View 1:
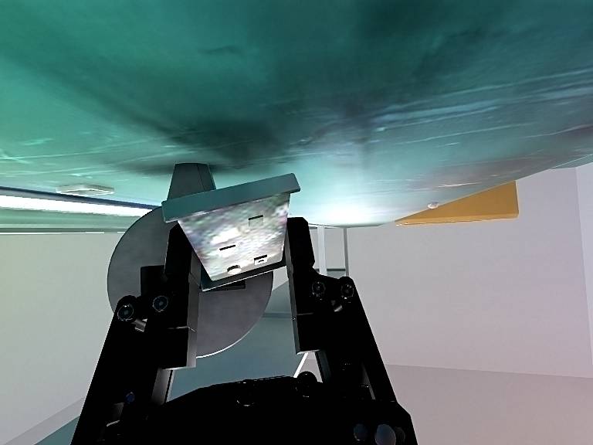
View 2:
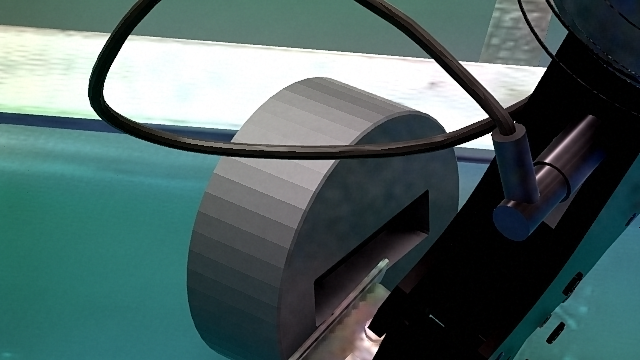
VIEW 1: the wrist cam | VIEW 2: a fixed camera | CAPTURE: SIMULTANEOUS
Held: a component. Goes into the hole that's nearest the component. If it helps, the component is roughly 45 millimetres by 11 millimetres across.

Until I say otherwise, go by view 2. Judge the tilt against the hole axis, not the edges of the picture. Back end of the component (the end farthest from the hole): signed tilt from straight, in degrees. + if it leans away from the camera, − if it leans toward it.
22°
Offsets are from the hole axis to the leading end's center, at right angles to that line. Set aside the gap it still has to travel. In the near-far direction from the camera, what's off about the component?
It's too near the camera.
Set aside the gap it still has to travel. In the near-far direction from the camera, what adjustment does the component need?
Move it farther from the camera.
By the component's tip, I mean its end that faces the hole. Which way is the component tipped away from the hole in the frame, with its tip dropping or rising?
rising
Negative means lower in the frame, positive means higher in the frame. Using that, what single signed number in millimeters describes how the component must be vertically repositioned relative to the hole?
+20.2 mm
